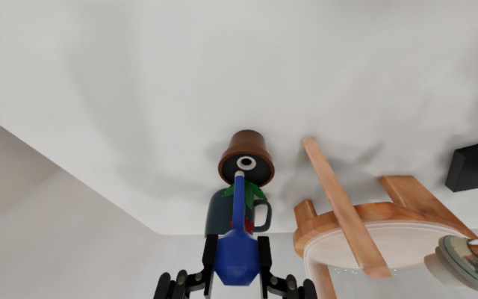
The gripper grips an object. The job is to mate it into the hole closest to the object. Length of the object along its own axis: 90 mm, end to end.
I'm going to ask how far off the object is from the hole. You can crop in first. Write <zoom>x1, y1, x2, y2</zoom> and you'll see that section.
<zoom>180, 140, 280, 240</zoom>
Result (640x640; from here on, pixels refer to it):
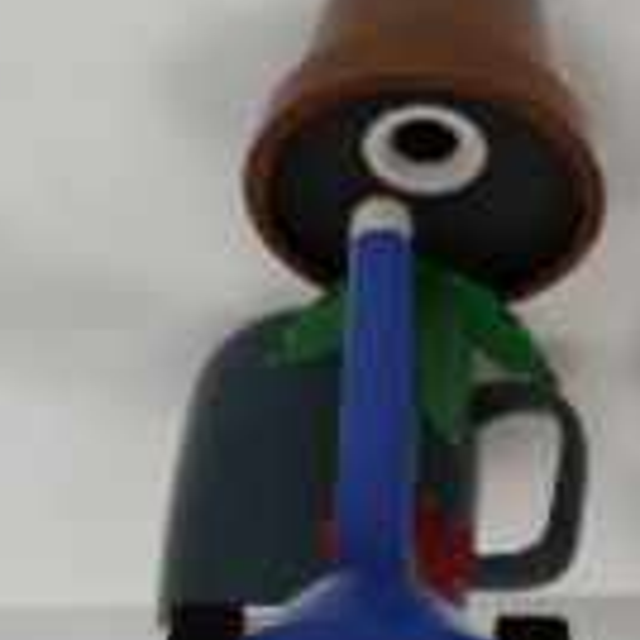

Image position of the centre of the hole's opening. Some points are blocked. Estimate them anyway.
(424, 151)

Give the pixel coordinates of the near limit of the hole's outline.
(427, 121)

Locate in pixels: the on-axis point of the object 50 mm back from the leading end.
(373, 520)

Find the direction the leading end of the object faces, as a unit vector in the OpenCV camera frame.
[0.03, -0.70, 0.71]

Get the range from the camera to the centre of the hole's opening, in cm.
17.1 cm

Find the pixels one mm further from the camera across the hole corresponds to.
3.9

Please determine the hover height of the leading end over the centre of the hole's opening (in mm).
14.7 mm

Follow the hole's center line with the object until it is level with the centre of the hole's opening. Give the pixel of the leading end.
(389, 151)

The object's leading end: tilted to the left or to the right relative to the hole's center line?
Left

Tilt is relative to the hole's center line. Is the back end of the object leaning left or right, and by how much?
Right, 4°

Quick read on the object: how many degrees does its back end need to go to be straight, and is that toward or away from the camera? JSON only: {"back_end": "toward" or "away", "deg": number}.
{"back_end": "toward", "deg": 5}
